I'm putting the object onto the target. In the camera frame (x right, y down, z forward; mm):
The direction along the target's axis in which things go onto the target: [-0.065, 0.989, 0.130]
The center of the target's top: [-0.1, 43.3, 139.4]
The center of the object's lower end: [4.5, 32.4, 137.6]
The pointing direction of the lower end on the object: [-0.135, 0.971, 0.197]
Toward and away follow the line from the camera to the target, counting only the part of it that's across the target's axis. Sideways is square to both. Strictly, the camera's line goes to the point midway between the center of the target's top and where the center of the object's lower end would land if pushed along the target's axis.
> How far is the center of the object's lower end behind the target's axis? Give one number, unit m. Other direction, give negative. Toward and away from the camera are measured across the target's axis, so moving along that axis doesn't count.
-0.0002
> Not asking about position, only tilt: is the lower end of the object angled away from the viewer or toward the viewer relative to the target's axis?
Away
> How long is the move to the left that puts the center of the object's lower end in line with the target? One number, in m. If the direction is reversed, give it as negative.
+0.0039
